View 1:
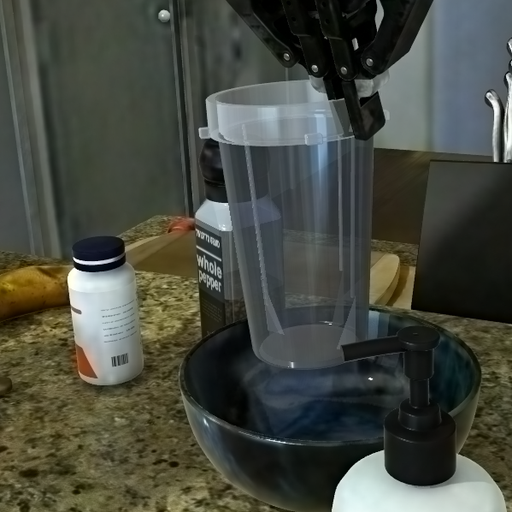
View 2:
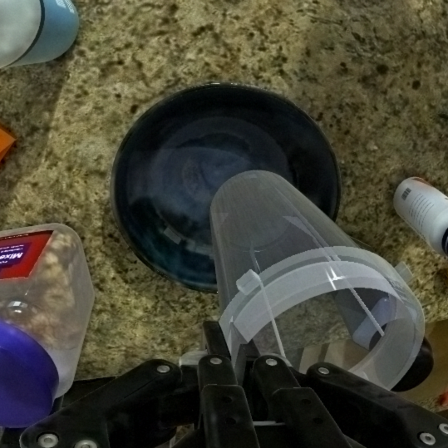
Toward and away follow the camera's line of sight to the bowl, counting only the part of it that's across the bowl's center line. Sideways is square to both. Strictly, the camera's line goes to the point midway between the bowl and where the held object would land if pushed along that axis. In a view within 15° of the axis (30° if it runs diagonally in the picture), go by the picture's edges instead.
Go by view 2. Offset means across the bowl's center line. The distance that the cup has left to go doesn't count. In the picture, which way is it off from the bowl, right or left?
right
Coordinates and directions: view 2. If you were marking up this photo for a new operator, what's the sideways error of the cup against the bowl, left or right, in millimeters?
Right, 13.8 mm
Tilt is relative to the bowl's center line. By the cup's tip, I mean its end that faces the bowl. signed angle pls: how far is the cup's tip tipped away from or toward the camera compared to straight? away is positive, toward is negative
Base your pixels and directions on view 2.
-2°
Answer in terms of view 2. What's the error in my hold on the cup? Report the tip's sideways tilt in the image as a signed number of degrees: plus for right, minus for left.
-2°
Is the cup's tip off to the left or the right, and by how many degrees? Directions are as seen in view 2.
The left, 2°
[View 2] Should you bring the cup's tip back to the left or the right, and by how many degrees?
The right, 2°
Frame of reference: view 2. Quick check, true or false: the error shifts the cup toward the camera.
False
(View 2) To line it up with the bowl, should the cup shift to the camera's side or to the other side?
the camera's side
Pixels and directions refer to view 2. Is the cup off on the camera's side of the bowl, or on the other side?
the other side
